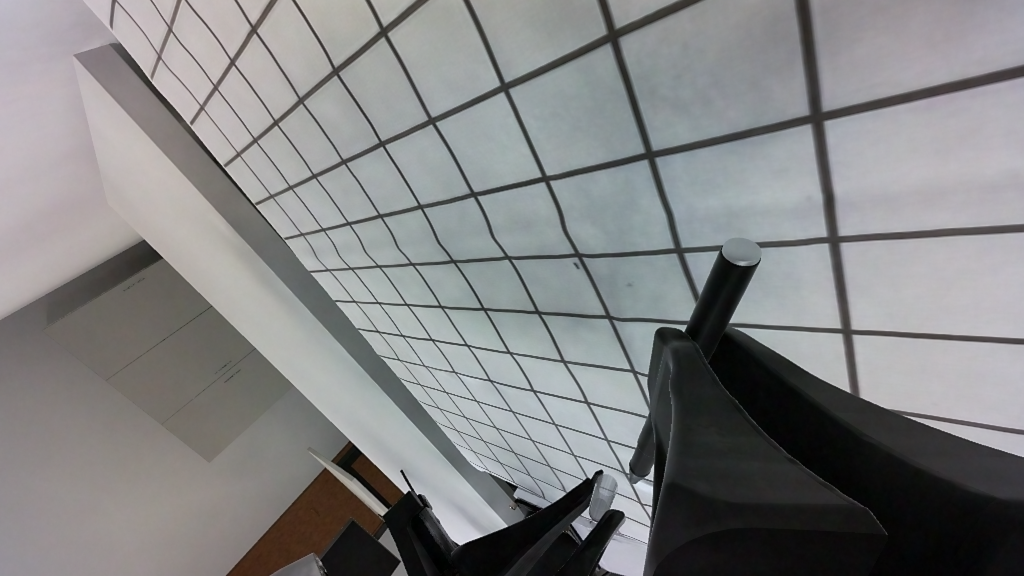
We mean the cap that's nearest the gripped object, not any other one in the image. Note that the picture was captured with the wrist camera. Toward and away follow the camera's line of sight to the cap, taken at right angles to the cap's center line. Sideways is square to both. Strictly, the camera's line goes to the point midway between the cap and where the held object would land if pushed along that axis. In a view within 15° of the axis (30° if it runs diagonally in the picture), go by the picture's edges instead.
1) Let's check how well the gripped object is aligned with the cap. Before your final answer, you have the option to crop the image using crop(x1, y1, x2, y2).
crop(570, 410, 700, 540)
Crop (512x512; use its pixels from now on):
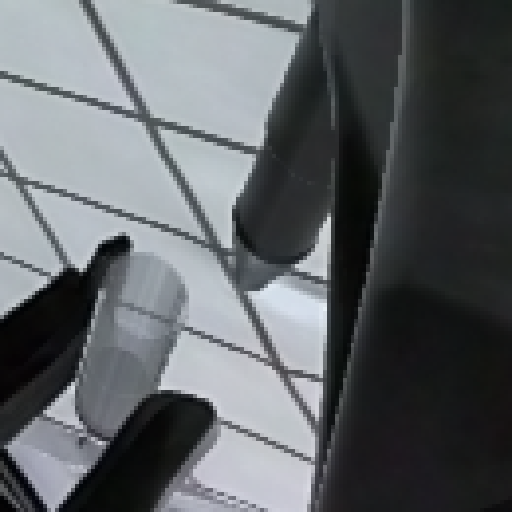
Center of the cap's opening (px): (145, 296)
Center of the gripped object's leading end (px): (249, 276)
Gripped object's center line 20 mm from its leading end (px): (282, 206)
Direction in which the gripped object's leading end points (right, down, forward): [0.04, 0.68, 0.73]
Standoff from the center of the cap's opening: 6.8 mm
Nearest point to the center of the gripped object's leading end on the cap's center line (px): (152, 275)
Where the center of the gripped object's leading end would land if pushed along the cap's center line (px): (240, 297)

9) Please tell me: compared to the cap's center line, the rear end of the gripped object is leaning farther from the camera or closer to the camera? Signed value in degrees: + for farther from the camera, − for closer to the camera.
1

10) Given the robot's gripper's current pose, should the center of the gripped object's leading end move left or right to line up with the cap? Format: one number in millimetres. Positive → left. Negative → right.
9.3
